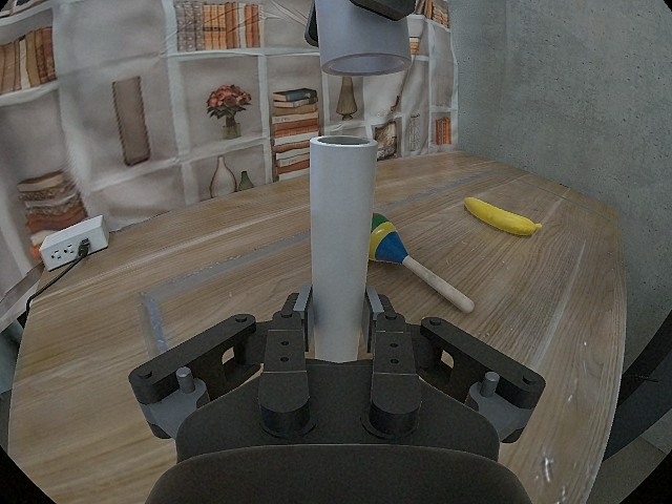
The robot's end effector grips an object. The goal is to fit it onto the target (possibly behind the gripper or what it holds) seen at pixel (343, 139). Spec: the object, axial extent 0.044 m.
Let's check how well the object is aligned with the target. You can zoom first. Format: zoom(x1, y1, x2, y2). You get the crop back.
zoom(270, 0, 470, 200)
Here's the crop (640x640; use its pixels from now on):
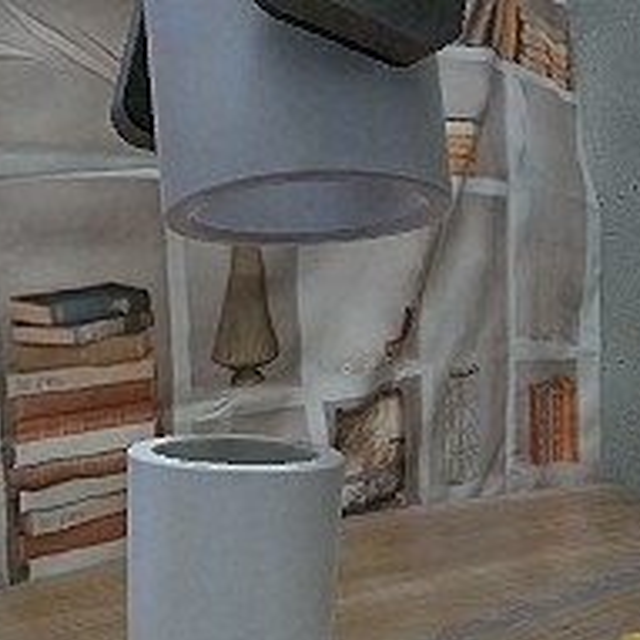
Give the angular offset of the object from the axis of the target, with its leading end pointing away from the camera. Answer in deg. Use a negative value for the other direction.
-10
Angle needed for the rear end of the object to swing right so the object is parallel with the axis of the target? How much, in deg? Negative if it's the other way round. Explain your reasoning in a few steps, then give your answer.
Leading end at (309, 215)
20 mm back along its center line: (294, 68)
If it were straight, that would be at (312, 59)
The difference has a component of 17.9 px left
At about 8.58 px/mm, that's 17.9 / 8.58 = 2.1 mm
Its rear end leans asin(2.1 / 20) = 6° that way, so its leading end points right
Answer: 6
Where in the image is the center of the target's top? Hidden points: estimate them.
(235, 448)
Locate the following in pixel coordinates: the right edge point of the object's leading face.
(451, 214)
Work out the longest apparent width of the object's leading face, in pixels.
291 px
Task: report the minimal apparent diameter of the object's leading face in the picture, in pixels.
71 px
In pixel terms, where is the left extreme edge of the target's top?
(126, 446)
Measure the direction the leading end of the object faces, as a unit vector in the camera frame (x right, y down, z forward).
[0.08, 0.93, 0.37]
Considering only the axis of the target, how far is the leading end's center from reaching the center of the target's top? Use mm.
29.3 mm
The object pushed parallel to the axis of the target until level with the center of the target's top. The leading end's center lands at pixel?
(300, 451)
